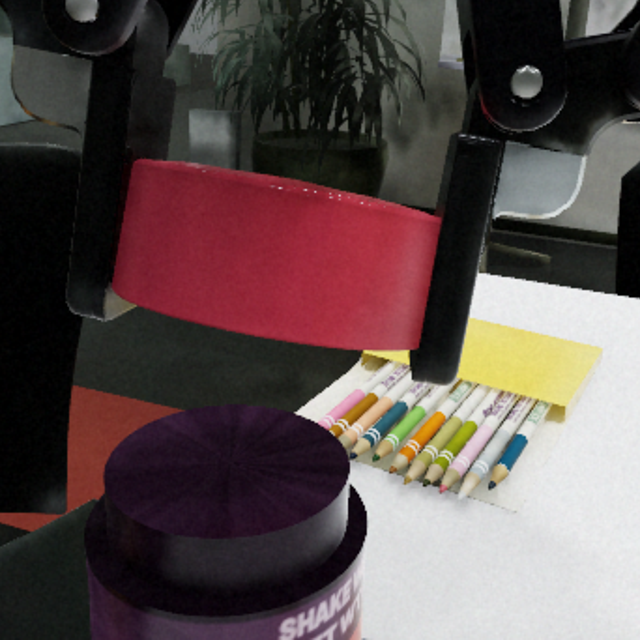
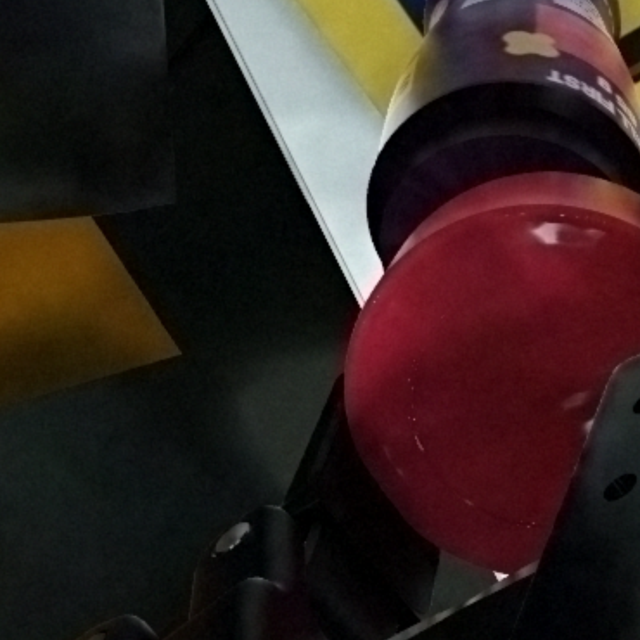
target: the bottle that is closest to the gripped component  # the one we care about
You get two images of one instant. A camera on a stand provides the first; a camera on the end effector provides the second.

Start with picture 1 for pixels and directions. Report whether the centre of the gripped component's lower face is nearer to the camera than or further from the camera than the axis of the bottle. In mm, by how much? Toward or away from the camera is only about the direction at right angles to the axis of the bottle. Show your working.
Picture 1: leading end at (272, 313), bottle at (229, 462)
Picture 2: leading end at (550, 347), bottle at (507, 252)
Let g be the gap along the axis, d the offset away from picture 1's camera, and s the offset to the right in picture 1
s ≈ 6.9 mm
In picture 1 it looks 23.1 mm out along the axis: 0.84 g + 0.54 d - 0.01 s = 23.1
In picture 2 it looks 12.8 mm out along the axis: 0.53 g - 0.55 d - 0.64 s = 12.8
Solving: g = 29.5 mm, d = -2.9 mm
=> 2.9 mm nearer
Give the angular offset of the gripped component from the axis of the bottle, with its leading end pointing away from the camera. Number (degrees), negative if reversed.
-14
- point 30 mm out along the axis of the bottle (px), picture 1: (229, 302)
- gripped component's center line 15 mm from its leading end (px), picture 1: (289, 221)
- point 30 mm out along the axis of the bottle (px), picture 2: (499, 365)
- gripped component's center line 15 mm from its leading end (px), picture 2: (543, 388)
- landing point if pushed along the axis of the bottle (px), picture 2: (550, 237)
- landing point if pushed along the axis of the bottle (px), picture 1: (269, 471)
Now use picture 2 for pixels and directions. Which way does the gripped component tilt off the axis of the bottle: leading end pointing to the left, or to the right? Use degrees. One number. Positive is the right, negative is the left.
4
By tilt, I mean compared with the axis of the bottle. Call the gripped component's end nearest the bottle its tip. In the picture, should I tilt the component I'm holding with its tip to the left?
Yes
